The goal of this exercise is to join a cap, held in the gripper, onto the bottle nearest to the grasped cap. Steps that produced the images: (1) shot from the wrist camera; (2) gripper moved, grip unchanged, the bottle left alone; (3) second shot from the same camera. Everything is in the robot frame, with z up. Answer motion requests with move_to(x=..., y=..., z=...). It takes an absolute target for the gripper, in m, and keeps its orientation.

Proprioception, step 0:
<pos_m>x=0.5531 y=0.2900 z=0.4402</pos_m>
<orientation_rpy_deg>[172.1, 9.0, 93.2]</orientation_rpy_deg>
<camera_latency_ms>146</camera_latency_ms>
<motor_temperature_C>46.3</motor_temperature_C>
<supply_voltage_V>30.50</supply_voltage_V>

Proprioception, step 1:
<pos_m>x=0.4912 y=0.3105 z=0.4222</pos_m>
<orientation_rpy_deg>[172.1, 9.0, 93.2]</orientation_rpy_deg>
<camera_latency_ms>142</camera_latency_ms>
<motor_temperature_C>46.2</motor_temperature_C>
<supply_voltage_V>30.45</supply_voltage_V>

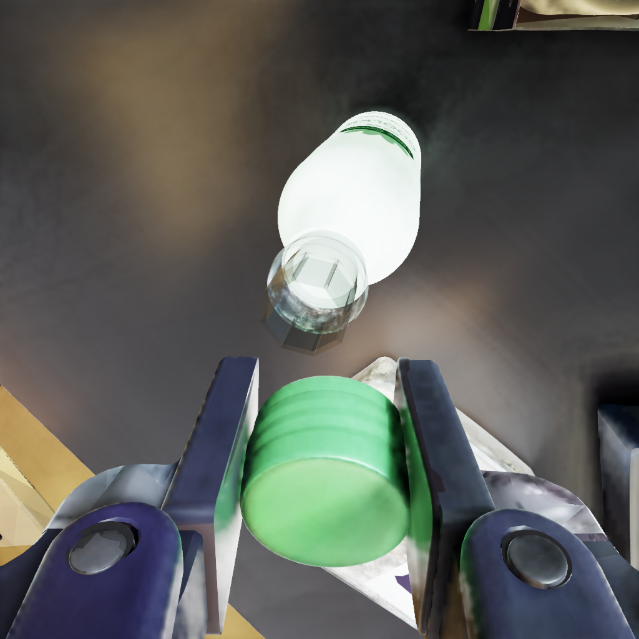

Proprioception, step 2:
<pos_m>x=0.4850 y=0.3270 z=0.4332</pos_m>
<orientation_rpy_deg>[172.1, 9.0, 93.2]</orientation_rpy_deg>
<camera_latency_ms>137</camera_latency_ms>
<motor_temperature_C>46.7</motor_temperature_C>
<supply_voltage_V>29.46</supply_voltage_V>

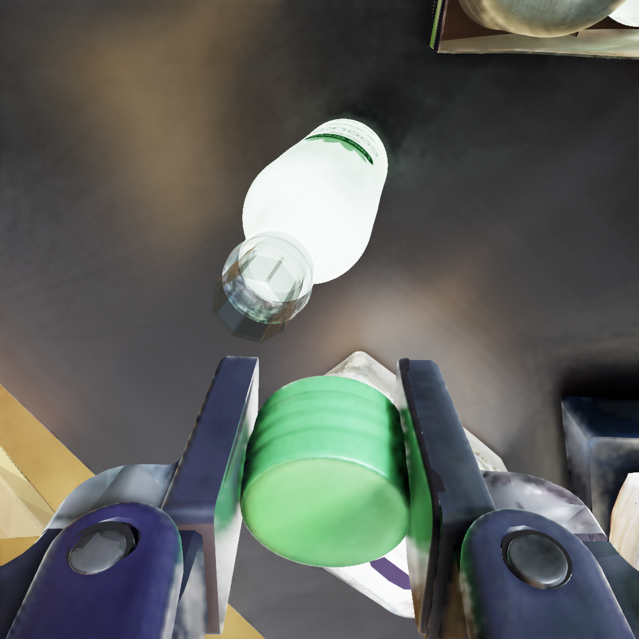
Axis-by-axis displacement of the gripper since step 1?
x=-0.0062 y=0.0165 z=0.0110
